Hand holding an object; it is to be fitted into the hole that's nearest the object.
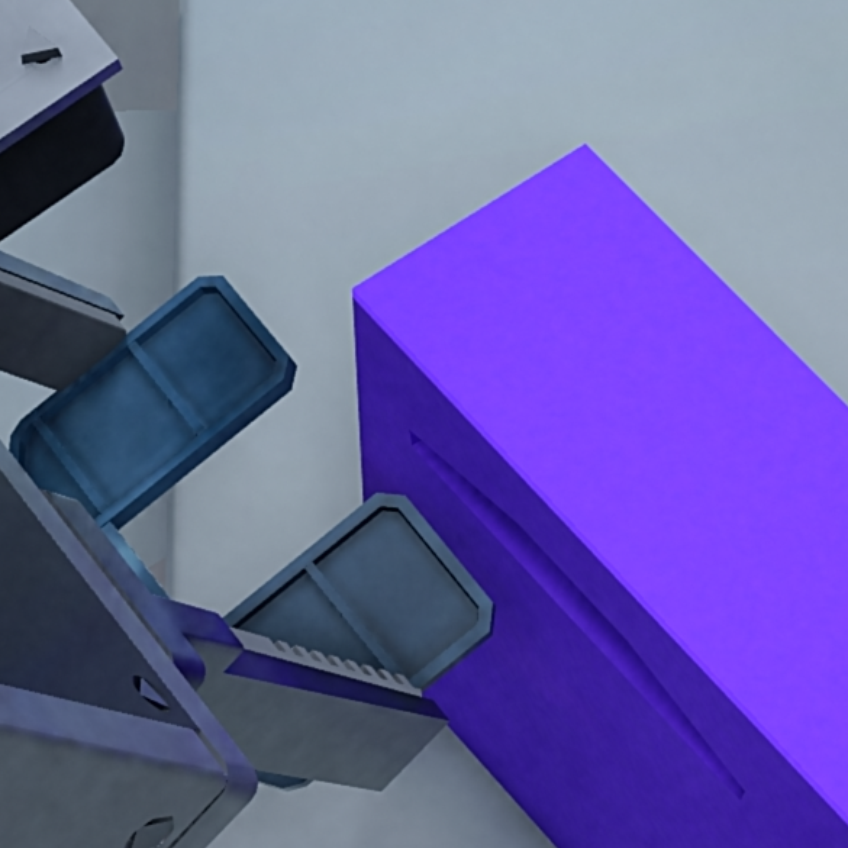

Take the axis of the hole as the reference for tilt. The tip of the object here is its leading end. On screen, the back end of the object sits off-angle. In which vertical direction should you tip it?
Up
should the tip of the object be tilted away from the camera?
yes
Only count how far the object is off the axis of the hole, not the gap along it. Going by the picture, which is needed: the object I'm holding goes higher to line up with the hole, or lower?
lower
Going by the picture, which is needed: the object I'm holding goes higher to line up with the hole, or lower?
lower
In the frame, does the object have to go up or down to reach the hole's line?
It has to go down in the frame.
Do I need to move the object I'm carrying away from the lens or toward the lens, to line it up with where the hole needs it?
I need to move it toward the lens.
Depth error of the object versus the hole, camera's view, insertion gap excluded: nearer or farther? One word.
farther
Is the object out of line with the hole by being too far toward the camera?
No
